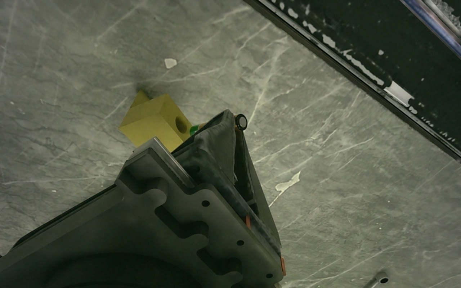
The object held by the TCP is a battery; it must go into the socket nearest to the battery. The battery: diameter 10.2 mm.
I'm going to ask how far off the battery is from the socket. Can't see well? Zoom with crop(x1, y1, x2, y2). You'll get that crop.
crop(140, 100, 240, 200)
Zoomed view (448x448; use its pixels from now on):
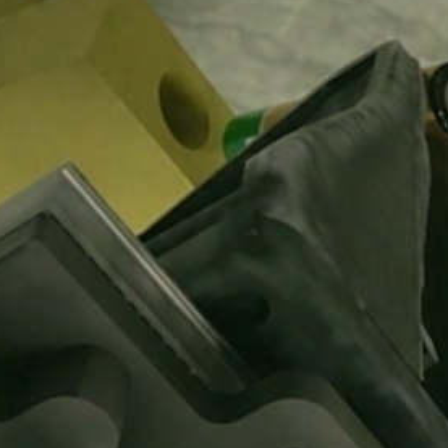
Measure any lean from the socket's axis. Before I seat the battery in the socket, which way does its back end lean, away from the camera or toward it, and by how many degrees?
Toward the camera, by 19 degrees.
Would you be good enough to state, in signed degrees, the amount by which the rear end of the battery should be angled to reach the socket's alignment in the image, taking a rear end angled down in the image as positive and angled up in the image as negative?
-3°
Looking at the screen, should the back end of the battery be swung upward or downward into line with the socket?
upward
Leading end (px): [241, 147]
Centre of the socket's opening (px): [184, 110]
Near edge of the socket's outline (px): [162, 116]
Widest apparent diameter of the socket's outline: 85 px
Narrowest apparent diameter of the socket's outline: 44 px
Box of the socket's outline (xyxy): [158, 70, 209, 150]
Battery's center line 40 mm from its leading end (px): [437, 103]
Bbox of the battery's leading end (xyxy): [215, 115, 265, 179]
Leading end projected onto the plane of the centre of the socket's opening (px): [200, 161]
